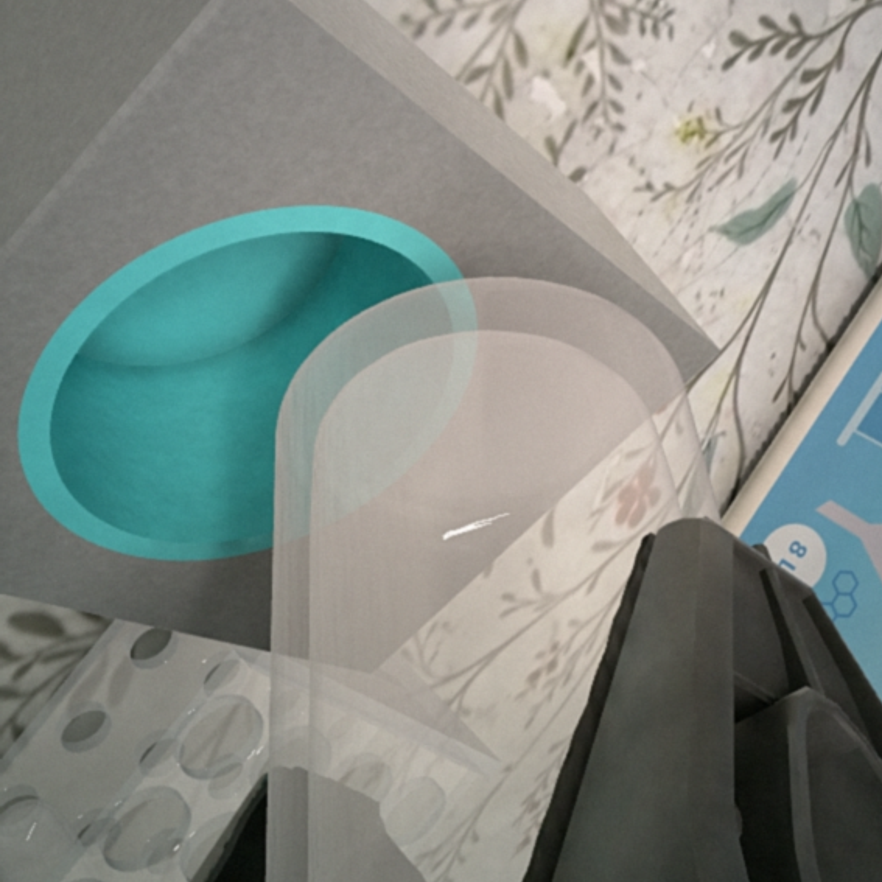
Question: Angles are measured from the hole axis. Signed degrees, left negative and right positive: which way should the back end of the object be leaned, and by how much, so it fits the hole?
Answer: +20°
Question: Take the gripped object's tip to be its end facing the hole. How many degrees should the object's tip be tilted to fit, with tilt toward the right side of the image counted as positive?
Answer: -20°
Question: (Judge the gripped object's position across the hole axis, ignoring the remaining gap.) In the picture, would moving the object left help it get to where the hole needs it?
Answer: Yes
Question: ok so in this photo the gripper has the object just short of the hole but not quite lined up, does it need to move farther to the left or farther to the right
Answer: farther to the left
